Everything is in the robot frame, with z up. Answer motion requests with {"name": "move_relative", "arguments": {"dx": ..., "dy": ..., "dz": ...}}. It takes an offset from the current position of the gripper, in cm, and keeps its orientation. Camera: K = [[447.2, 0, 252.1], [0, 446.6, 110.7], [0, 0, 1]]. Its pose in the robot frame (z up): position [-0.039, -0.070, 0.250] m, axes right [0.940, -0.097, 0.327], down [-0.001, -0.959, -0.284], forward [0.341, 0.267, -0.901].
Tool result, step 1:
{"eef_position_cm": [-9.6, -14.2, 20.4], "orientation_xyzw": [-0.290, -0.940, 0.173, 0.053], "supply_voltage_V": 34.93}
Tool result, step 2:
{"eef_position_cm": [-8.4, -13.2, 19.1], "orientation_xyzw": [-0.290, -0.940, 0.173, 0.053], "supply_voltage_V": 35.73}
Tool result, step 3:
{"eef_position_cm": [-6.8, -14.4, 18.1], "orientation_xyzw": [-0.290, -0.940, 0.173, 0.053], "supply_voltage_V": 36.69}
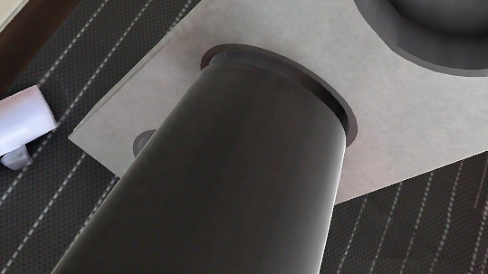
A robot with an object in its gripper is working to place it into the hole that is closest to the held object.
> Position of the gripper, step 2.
[-8.4, -13.2, 19.1]
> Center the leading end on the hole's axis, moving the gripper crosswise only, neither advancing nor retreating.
{"name": "move_relative", "arguments": {"dx": 0.0, "dy": -0.2, "dz": -0.4}}
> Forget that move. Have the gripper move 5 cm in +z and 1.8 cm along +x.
{"name": "move_relative", "arguments": {"dx": 1.8, "dy": 0.0, "dz": 5.0}}
